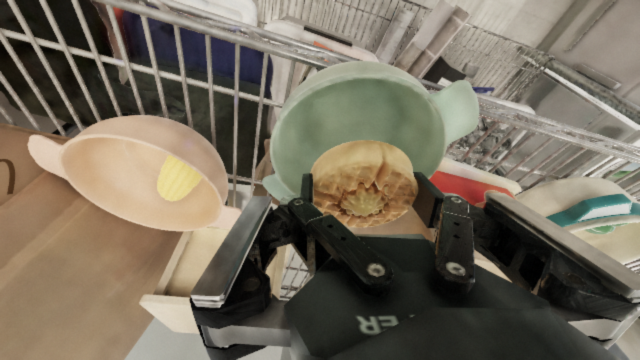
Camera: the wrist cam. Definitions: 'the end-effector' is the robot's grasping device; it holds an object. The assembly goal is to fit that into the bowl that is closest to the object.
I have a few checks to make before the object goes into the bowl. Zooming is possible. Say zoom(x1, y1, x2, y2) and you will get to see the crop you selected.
zoom(190, 20, 470, 300)
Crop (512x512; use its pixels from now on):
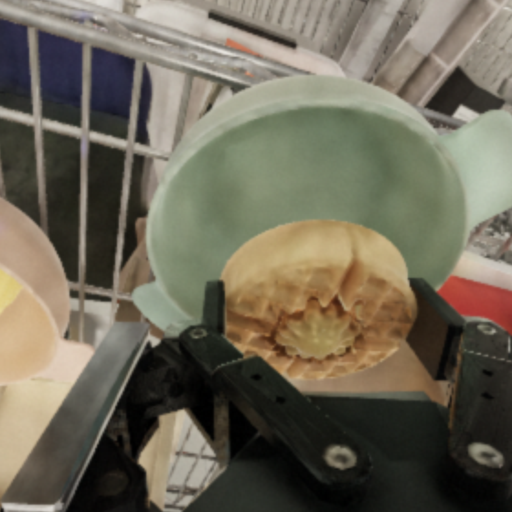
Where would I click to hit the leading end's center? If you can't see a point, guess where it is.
(310, 287)
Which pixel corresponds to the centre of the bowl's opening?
(302, 256)
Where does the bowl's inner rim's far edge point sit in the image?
(314, 345)
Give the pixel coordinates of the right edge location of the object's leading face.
(403, 275)
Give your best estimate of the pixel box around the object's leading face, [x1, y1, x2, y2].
[221, 217, 403, 340]
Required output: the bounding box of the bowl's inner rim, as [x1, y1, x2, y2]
[152, 108, 463, 345]
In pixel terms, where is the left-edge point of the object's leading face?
(223, 299)
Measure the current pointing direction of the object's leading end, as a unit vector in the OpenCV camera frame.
[0.02, -0.74, 0.68]
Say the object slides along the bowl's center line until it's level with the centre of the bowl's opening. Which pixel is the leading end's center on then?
(309, 284)
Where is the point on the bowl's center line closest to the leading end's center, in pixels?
(302, 260)
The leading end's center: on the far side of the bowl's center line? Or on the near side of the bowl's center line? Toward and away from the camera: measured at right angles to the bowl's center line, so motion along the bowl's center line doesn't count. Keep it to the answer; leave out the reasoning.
Far side
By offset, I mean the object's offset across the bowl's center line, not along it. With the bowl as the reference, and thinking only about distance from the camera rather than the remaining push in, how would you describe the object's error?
Further from the camera than the target
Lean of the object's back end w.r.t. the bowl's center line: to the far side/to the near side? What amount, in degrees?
1° to the far side
